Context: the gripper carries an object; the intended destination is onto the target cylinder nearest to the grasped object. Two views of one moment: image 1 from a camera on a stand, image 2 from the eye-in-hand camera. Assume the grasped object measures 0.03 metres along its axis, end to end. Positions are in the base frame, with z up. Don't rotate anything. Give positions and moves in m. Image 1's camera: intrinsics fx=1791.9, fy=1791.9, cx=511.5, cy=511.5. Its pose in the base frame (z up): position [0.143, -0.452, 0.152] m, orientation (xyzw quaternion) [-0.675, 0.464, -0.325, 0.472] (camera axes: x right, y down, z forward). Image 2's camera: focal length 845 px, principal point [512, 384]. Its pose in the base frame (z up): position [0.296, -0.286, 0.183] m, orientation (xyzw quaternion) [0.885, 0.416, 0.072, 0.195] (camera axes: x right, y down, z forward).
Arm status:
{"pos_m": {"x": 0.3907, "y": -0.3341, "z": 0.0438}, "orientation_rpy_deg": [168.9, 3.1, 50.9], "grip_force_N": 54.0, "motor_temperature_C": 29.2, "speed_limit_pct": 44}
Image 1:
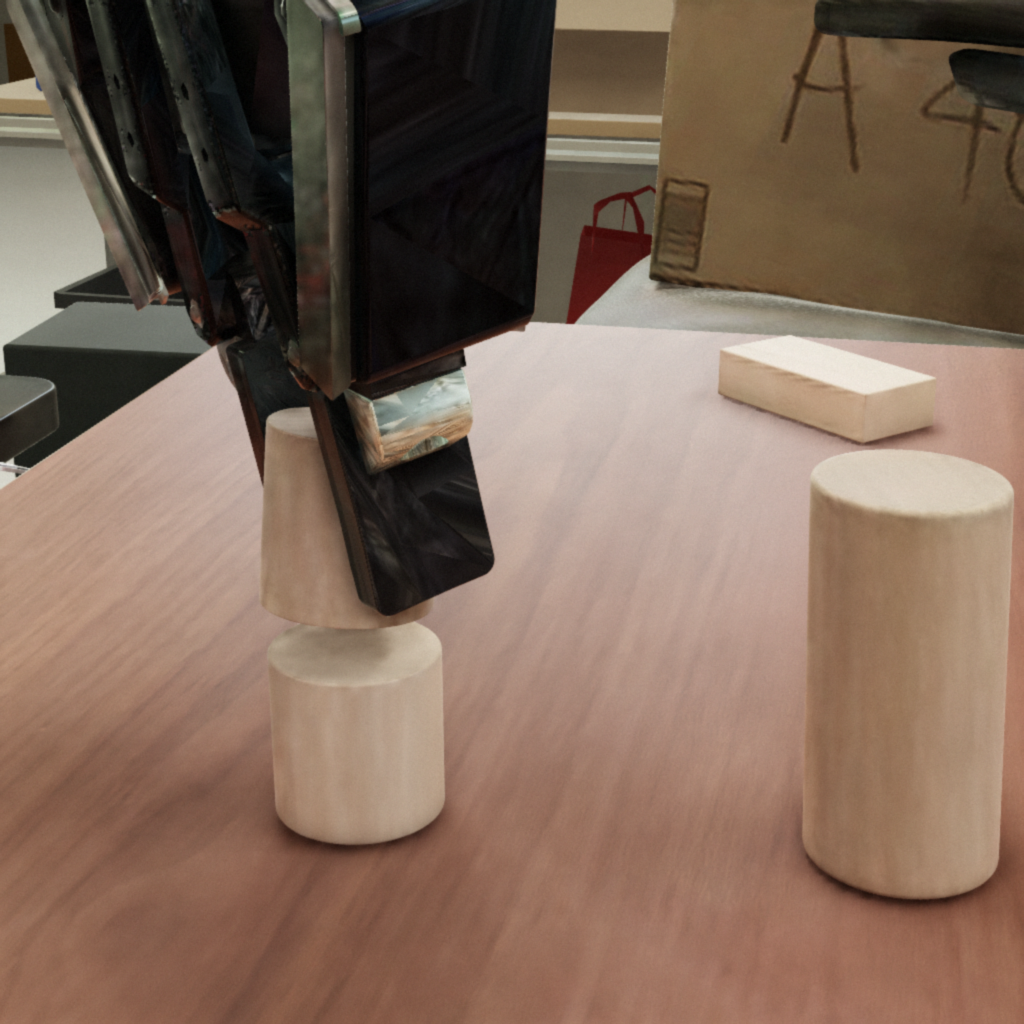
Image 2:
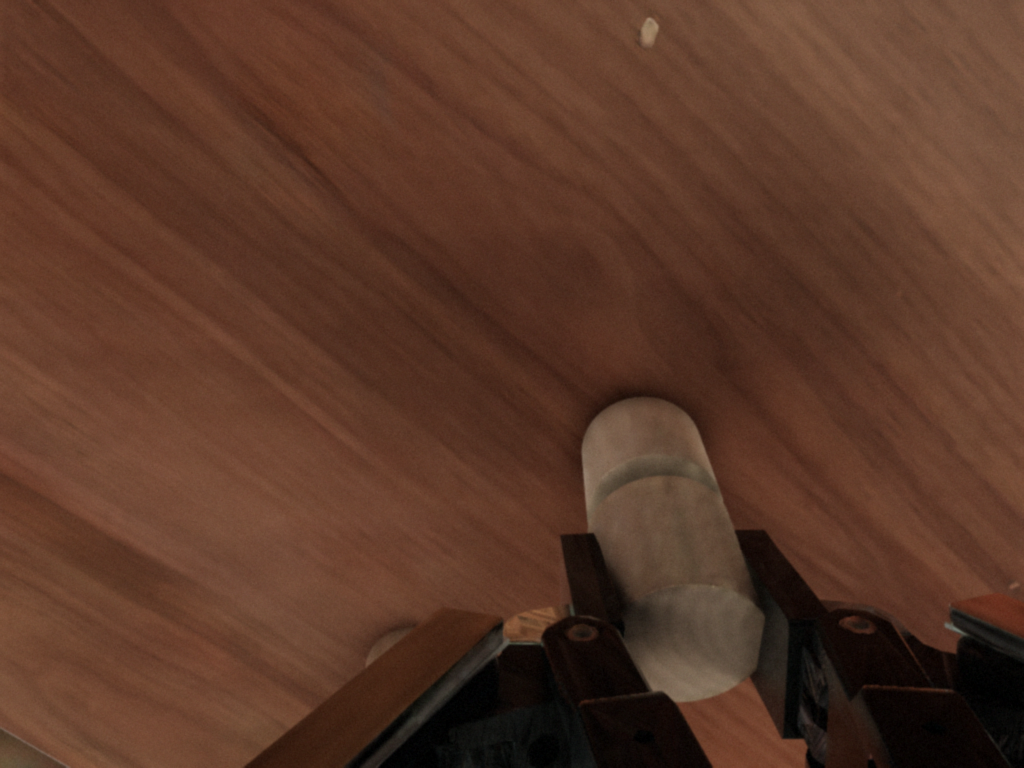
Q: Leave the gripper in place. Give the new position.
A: {"x": 0.3907, "y": -0.3341, "z": 0.0438}
